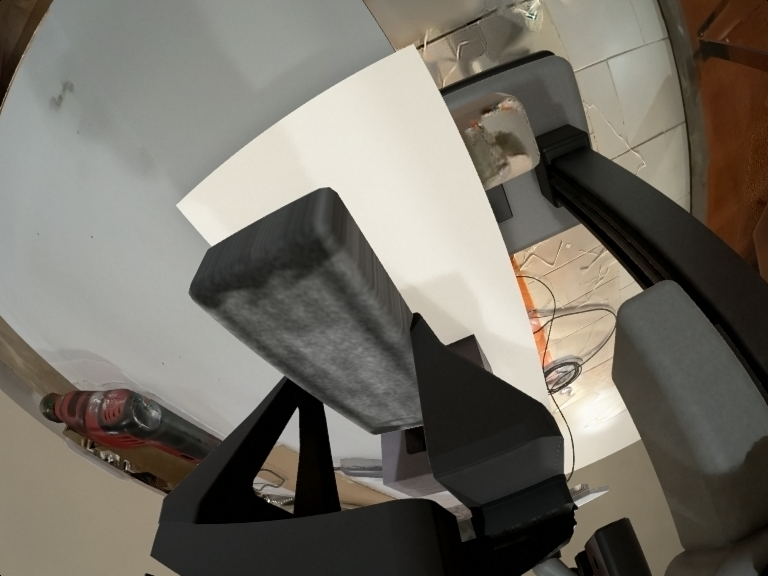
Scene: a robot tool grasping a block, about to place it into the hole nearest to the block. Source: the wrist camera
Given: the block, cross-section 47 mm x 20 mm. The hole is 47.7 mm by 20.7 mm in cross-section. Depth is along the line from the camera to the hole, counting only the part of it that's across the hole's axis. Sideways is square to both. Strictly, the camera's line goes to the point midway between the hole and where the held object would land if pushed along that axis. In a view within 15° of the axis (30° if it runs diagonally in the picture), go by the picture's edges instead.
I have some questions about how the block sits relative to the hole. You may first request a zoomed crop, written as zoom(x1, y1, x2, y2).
zoom(180, 70, 570, 460)
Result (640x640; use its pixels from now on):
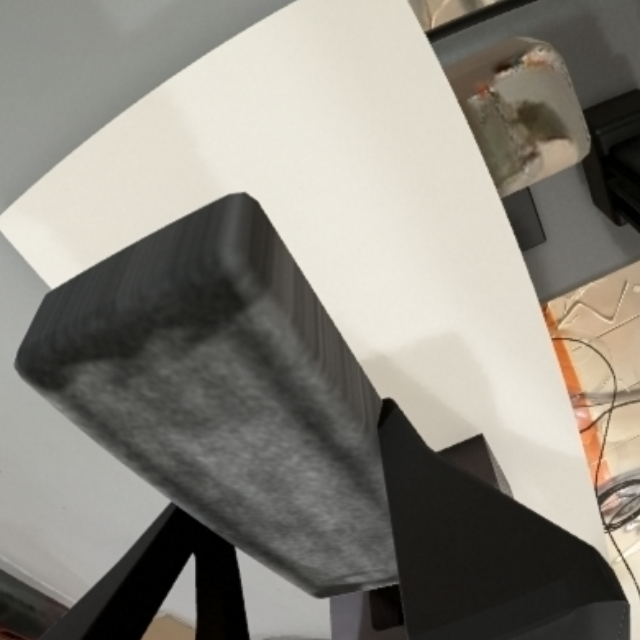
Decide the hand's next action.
Swing the block's back end 8 degrees away from the viewer, pivoting on its leading end. Twist it 3 degrees anticlockwise, as seen from its back end. Shift the block 3.2 mm to the right and 0.7 mm away from the viewer. Then slide it straight in.
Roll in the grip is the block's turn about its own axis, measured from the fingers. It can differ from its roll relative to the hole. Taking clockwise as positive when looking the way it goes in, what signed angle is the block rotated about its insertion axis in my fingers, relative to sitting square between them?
7°
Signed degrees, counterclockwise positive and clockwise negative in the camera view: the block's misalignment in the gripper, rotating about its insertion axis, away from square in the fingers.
-7°
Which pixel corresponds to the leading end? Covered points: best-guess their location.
(383,558)
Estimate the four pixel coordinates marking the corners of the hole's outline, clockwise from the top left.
(367,583), (487,542), (500,593), (372,633)
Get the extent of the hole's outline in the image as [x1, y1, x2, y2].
[367, 542, 500, 633]
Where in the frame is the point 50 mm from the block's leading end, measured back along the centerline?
(309,485)
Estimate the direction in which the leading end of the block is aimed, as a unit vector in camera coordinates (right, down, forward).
[0.41, 0.62, 0.66]
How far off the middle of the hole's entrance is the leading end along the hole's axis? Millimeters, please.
34.5 mm
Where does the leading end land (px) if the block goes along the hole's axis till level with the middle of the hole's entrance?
(425,597)
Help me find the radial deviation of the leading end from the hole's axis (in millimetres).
3.2 mm
